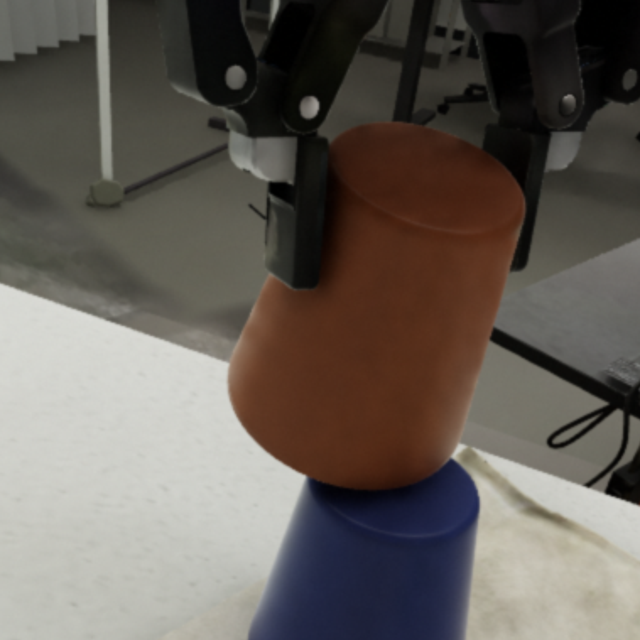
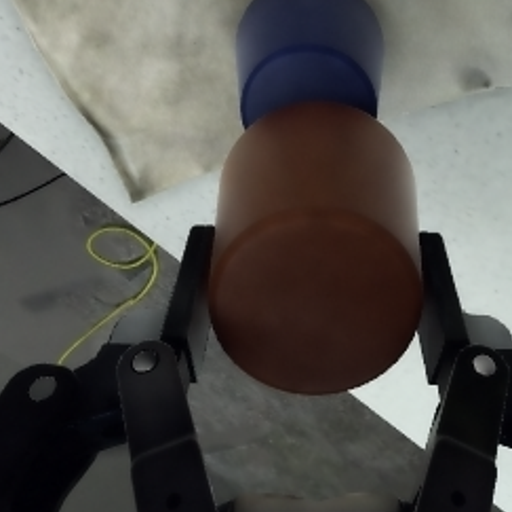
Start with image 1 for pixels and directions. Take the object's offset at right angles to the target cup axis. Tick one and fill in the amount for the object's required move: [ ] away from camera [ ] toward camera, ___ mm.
Toward camera, 23.2 mm
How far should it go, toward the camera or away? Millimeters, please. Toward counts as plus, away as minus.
+23.2 mm
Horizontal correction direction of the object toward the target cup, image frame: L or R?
R
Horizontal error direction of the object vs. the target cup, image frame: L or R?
L
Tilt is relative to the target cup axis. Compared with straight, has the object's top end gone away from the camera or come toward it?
Toward
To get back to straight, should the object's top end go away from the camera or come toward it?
Away
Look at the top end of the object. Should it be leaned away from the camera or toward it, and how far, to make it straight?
Away from the camera, 10 degrees
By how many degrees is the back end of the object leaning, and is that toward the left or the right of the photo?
8°, toward the right.
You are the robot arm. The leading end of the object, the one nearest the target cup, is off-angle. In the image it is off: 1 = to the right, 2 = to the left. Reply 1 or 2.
2
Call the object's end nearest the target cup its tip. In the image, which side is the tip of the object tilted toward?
Left
